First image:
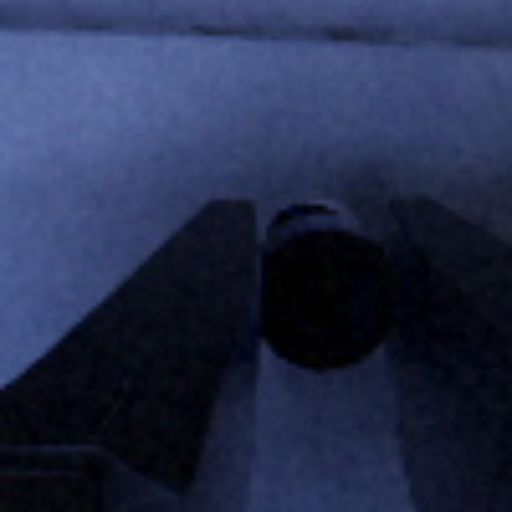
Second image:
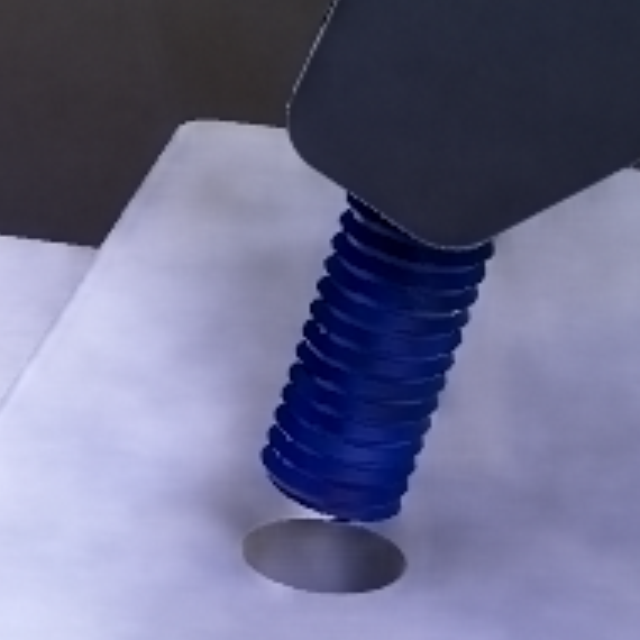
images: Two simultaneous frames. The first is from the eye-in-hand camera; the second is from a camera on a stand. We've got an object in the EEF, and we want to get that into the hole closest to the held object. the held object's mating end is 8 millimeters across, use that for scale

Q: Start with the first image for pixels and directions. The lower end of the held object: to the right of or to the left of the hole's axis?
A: Left
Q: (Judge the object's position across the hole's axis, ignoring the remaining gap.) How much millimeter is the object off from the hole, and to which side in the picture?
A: 2.9 mm to the left
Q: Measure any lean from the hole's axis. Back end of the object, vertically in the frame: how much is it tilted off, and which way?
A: 11°, down
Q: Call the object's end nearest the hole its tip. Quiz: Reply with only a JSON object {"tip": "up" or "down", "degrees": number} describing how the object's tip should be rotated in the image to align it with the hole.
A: {"tip": "down", "degrees": 11}
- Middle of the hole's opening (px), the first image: (323, 240)
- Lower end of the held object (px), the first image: (301, 240)
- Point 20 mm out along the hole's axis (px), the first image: (341, 239)
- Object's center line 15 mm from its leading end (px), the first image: (312, 269)
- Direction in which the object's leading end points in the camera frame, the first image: [0.00, -0.03, 1.00]
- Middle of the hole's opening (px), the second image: (323, 553)
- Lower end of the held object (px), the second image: (329, 484)
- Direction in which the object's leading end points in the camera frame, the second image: [-0.19, 0.84, 0.50]
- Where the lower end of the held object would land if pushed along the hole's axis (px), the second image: (317, 576)
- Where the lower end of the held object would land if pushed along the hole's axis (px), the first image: (297, 240)
